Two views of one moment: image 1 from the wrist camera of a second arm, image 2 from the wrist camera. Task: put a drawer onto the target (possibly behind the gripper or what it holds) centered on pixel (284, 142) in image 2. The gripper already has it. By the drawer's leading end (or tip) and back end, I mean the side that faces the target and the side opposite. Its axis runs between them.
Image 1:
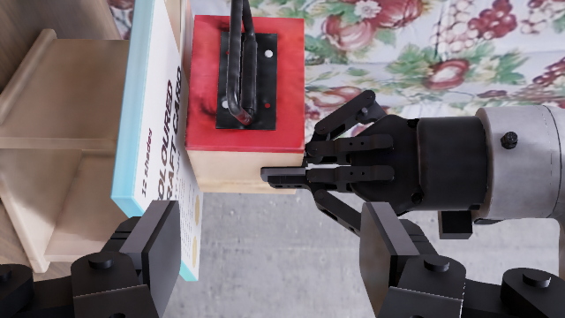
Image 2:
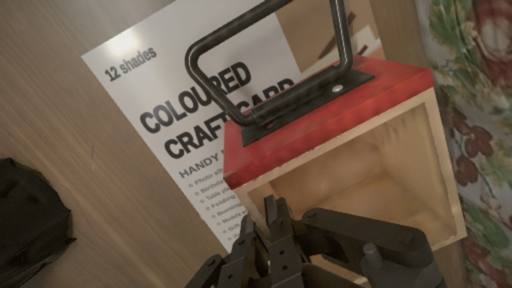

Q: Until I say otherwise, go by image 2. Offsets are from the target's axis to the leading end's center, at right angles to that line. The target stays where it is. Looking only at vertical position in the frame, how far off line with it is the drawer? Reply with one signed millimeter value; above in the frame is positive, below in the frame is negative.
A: -3.0 mm
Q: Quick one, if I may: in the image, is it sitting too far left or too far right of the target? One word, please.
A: right
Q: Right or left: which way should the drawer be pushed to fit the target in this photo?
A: It should be pushed to the left.
